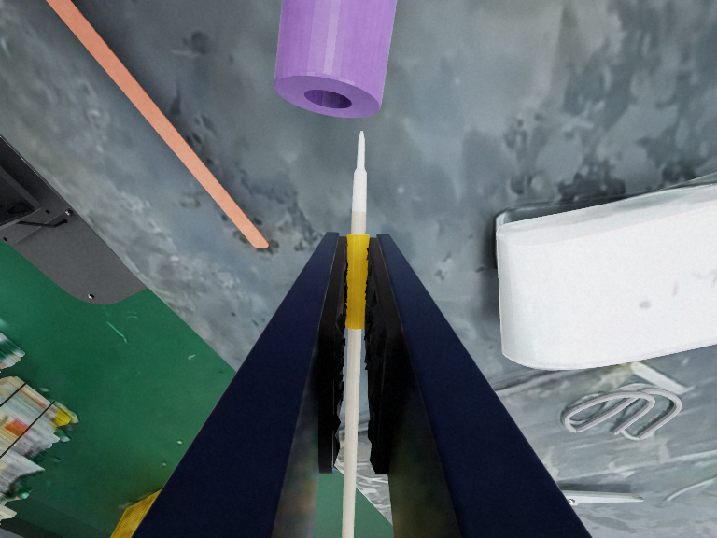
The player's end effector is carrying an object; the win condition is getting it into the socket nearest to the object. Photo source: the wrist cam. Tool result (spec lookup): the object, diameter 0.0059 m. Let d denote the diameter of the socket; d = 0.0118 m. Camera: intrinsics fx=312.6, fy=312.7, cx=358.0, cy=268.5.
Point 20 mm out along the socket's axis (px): (318, 181)
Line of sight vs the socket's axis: 72°
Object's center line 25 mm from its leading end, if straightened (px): (347, 229)
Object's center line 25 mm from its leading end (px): (358, 230)
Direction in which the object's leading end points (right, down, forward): [0.04, -0.98, -0.19]
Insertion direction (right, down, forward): [0.15, -0.97, -0.17]
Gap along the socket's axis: 0.0060 m
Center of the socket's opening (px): (328, 99)
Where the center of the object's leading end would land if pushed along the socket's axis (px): (365, 105)
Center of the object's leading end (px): (361, 131)
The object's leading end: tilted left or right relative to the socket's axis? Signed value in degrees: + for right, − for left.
-7
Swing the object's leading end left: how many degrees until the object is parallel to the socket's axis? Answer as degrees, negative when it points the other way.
-7
